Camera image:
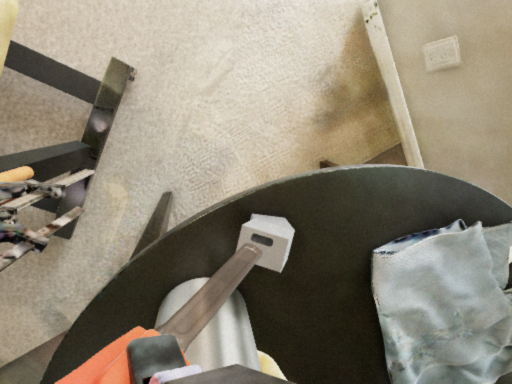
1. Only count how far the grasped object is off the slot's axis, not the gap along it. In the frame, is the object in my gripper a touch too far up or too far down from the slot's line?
down

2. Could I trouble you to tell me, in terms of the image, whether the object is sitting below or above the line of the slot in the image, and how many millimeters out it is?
Below, 9.2 mm

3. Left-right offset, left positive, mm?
7.3 mm

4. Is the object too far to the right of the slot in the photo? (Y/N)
N

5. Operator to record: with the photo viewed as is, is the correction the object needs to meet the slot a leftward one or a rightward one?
Rightward

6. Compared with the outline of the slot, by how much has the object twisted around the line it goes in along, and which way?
Clockwise, 13°.

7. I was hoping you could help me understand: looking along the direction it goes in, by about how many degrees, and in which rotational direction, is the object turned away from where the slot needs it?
13° clockwise

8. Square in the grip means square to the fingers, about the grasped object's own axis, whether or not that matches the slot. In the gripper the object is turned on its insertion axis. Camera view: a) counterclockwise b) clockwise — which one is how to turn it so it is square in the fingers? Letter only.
a

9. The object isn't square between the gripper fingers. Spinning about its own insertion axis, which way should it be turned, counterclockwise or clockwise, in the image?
counterclockwise
